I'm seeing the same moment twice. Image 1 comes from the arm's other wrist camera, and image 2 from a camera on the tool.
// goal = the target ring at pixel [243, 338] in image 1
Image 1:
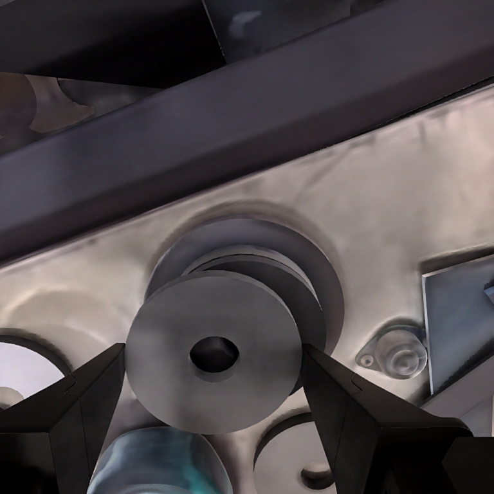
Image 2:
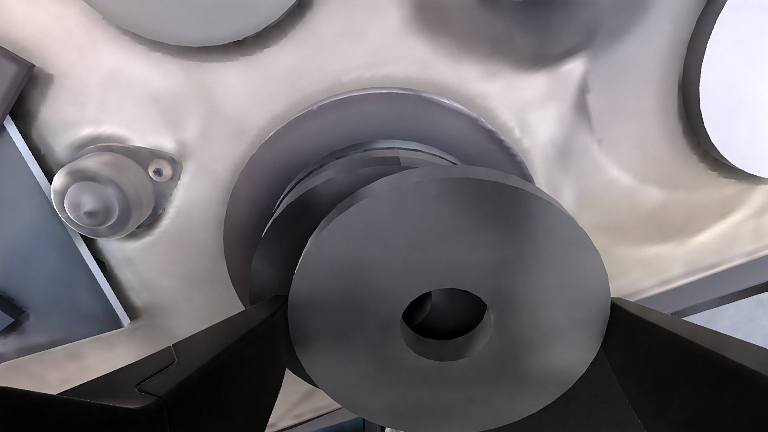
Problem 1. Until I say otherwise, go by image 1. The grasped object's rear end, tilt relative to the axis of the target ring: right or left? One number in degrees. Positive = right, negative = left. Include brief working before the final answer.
Leading end at (214, 350)
10 mm back along its center line: (214, 362)
If it were straight, that would be at (213, 363)
The difference has a component of 1.4 px right
At about 2.42 px/mm, that's 1.4 / 2.42 = 0.6 mm
Its rear end leans asin(0.6 / 10) = 3° that way, so its leading end points left
Final answer: 3
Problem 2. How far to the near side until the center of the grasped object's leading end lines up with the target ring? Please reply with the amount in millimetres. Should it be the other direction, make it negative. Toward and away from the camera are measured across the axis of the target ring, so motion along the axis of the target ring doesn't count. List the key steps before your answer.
Image 1: leading end at (214, 350), target ring at (243, 338)
Image 2: leading end at (443, 306), target ring at (391, 299)
Let g be the gap along the axis, d the offset away from image 1's camera, and s the offset to the right in image 1
s ≈ -12.6 mm
In image 1 it looks 4.8 mm out along the axis: 0.49 g + 0.87 d + 0.05 s = 4.8
In image 2 it looks 2.7 mm out along the axis: 0.58 g - 0.82 d - 0.06 s = 2.7
Solving: g = 6.8 mm, d = 2.4 mm
Final answer: 2.4
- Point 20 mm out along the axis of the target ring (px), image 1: (243, 363)
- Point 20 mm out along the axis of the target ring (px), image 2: (396, 352)
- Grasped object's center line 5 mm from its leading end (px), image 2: (445, 319)
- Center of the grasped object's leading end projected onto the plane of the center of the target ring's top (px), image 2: (438, 290)
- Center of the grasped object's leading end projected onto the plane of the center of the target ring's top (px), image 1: (215, 342)
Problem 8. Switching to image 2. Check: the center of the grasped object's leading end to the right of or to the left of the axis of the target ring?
Right
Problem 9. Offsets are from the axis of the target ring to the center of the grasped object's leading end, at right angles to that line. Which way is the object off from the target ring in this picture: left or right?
right
